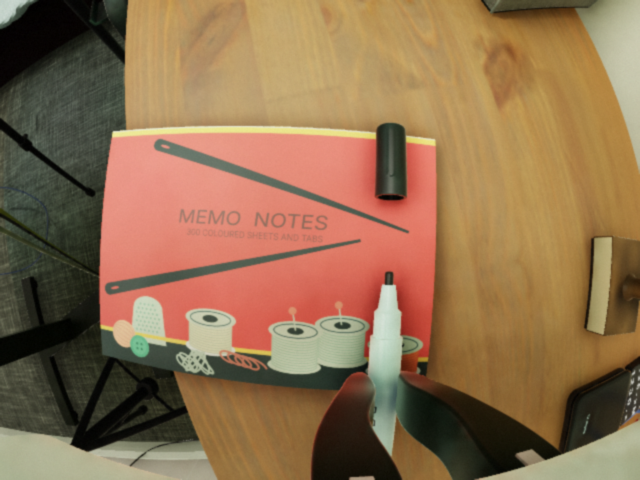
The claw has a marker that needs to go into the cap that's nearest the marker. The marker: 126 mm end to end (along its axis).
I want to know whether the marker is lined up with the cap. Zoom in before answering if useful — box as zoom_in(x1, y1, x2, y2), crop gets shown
zoom_in(270, 130, 490, 350)
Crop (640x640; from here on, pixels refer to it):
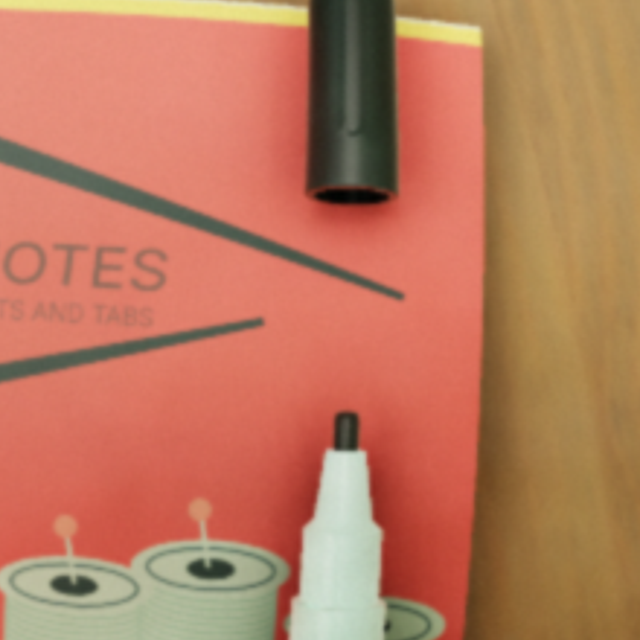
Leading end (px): [347, 411]
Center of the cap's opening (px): [351, 196]
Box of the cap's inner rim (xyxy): [312, 188, 390, 204]
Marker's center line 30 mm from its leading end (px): [338, 606]
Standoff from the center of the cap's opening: 33.4 mm
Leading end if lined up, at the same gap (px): [344, 410]
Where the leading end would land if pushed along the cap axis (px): [354, 193]
